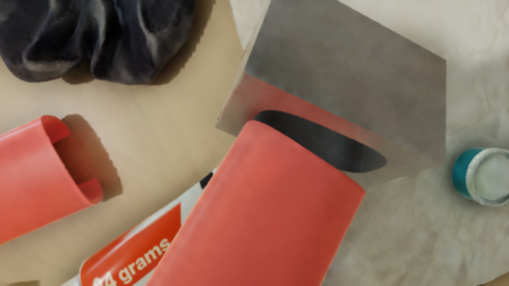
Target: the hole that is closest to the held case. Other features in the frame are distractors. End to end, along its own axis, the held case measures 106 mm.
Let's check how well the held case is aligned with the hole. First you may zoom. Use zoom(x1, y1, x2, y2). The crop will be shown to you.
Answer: zoom(190, 16, 460, 286)
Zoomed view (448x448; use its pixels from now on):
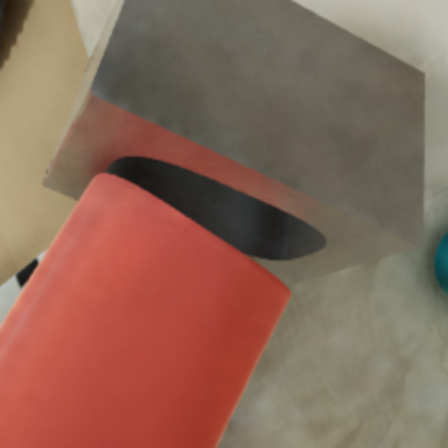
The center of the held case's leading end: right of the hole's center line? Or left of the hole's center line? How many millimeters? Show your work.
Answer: Leading end at (188, 238), hole at (212, 212)
Gap along the axis ≈ 5.5 mm
Pushed straight in, it lands at (194, 213)
Its miss has a component of 17.4 px left
Scale that way ≈ 5.4 px/mm
Offset = 17.4 / 5.4 = 3.2 mm
So: left, 3.2 mm
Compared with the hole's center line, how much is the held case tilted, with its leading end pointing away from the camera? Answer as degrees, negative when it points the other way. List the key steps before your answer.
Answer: If it were straight, the held case would be seen about 66° from end-on
It's seen about 68° from end-on
Its tail end leans 68 - 66 = 2° away from the camera, so its leading end points toward the camera
So: -2
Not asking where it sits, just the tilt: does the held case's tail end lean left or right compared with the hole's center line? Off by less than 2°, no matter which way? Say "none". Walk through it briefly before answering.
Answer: Leading end at (188, 238)
30 mm back along its center line: (107, 385)
If it were straight, that would be at (149, 404)
The difference has a component of 45.9 px left
At about 6.19 px/mm, that's 45.9 / 6.19 = 7.4 mm
Its tail end leans asin(7.4 / 30) = 14° that way, so its leading end points right
So: left
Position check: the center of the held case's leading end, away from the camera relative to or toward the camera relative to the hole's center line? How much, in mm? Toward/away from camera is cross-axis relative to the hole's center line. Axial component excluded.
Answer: away, 1.8 mm
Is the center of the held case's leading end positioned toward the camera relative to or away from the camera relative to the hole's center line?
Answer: away
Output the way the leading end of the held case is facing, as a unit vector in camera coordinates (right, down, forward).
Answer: [0.51, -0.79, 0.34]
